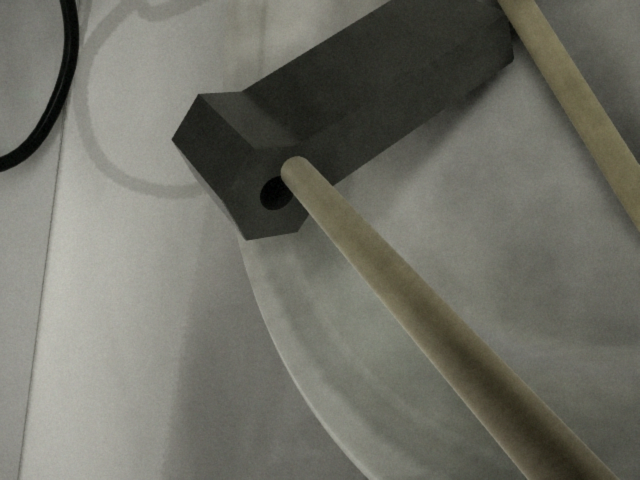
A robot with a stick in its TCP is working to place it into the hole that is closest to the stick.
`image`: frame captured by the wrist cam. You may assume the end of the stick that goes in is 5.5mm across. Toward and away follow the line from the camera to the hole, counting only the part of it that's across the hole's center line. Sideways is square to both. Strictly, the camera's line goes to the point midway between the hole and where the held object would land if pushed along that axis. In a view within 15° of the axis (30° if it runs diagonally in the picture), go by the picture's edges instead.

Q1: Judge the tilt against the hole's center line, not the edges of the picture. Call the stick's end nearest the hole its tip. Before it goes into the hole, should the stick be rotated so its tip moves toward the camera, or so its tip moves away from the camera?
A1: It should be rotated so its tip moves toward the camera.

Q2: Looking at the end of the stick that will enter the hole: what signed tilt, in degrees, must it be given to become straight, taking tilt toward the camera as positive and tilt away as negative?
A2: 12°

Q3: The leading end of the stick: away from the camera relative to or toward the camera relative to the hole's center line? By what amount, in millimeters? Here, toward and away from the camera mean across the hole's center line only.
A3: toward, 8.7 mm

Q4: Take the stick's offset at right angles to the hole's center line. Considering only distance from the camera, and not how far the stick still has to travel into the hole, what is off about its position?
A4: It is too close to the camera

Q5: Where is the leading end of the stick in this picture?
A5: (295, 170)

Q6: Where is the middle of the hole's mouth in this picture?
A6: (277, 193)

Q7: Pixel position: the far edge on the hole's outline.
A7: (288, 203)

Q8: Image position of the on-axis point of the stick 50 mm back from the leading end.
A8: (430, 322)

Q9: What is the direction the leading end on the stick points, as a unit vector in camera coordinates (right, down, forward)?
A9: [-0.33, -0.42, 0.84]

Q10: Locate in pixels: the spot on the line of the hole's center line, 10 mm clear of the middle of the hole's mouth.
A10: (301, 218)

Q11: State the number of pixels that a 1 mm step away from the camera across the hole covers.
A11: 4.1

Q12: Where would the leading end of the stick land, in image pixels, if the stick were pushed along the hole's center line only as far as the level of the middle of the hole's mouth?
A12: (270, 147)

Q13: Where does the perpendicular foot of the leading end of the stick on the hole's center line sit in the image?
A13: (301, 217)

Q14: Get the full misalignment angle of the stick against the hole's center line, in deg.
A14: 12 degrees
